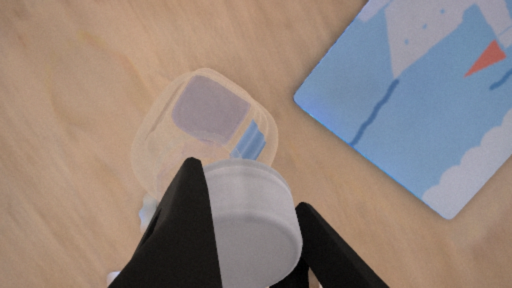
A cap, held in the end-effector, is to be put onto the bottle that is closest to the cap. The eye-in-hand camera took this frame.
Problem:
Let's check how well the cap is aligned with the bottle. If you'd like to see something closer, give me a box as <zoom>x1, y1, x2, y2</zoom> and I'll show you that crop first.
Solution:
<zoom>80, 28, 340, 288</zoom>
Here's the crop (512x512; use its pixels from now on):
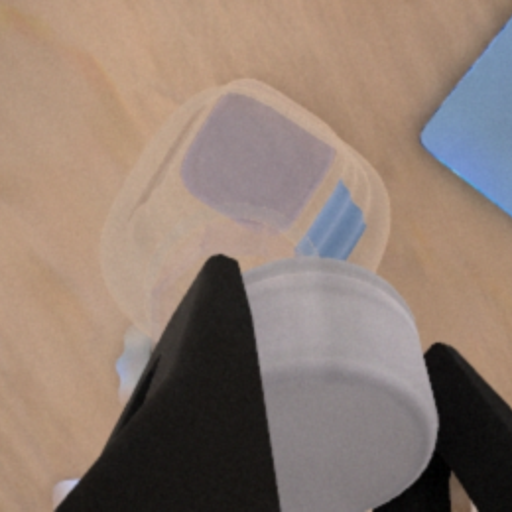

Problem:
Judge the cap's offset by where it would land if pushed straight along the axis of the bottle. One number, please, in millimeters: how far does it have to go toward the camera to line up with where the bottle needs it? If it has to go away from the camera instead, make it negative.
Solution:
-1.8 mm

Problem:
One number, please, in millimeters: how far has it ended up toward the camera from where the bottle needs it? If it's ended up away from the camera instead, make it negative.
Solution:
+1.8 mm

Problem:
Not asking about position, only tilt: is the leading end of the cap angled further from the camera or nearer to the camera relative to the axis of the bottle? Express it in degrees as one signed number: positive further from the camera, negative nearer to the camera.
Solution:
-22.5

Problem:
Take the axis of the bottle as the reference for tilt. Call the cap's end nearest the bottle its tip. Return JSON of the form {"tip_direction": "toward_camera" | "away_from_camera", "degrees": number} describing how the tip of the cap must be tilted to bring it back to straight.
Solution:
{"tip_direction": "away_from_camera", "degrees": 22.5}

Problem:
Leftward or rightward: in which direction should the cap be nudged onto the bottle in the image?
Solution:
Leftward
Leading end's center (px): x=305, y=334
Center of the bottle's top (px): x=232, y=324
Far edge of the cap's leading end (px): x=298, y=406
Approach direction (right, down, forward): [-0.09, -0.22, 0.97]
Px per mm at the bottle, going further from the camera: 6.0
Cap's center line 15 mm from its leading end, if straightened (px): x=309, y=376
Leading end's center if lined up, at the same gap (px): x=229, y=344
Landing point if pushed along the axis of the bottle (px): x=303, y=315
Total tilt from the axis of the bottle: 22.5 degrees
